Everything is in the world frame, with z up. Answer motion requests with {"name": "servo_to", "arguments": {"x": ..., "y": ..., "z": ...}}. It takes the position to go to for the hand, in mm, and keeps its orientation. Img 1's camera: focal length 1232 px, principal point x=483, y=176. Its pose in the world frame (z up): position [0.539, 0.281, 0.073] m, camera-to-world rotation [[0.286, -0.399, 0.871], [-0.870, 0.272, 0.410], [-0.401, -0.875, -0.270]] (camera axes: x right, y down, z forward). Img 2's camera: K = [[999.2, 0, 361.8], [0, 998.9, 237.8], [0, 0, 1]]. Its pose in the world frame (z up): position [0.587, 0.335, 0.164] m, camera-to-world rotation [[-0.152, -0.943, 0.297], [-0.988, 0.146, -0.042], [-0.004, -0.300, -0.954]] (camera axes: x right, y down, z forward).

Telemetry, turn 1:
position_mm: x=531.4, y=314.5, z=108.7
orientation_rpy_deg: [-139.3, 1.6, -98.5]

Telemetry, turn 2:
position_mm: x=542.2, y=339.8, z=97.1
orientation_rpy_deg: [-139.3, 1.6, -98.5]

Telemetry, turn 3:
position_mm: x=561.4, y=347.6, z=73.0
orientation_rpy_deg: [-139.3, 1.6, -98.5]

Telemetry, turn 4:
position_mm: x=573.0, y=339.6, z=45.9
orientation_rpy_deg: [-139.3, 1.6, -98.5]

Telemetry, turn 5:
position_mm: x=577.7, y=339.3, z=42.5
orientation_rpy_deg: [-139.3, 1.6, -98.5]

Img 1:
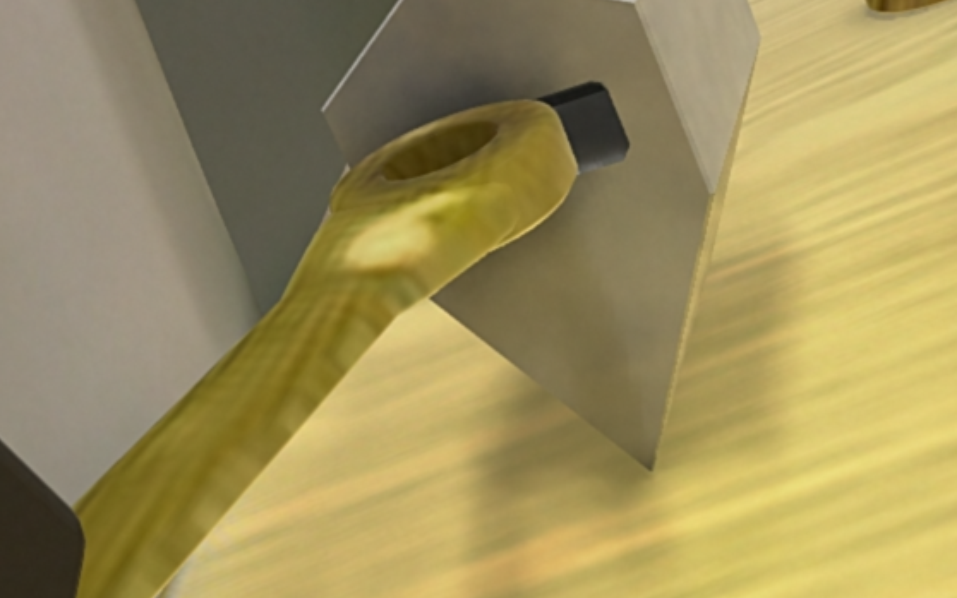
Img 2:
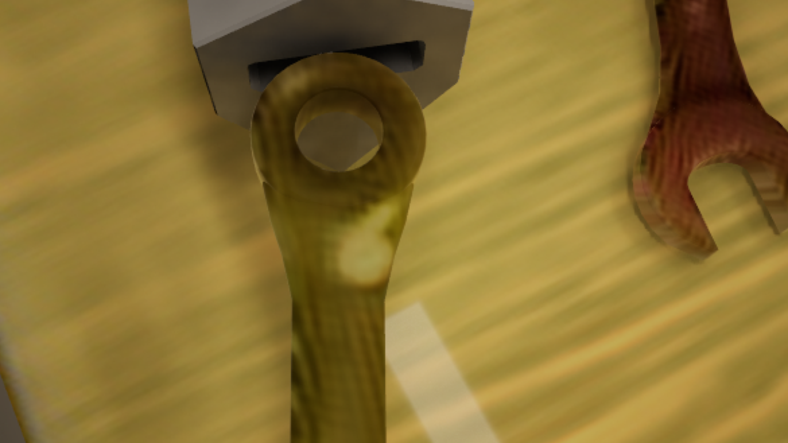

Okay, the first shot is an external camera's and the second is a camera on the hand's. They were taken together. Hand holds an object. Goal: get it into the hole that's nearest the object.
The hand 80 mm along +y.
{"name": "servo_to", "arguments": {"x": 577.7, "y": 419.3, "z": 42.5}}
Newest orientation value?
[-139.3, 1.6, -98.5]
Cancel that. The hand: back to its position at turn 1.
{"name": "servo_to", "arguments": {"x": 531.4, "y": 314.5, "z": 108.7}}
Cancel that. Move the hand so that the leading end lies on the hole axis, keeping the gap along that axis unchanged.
{"name": "servo_to", "arguments": {"x": 577.7, "y": 339.5, "z": 40.3}}
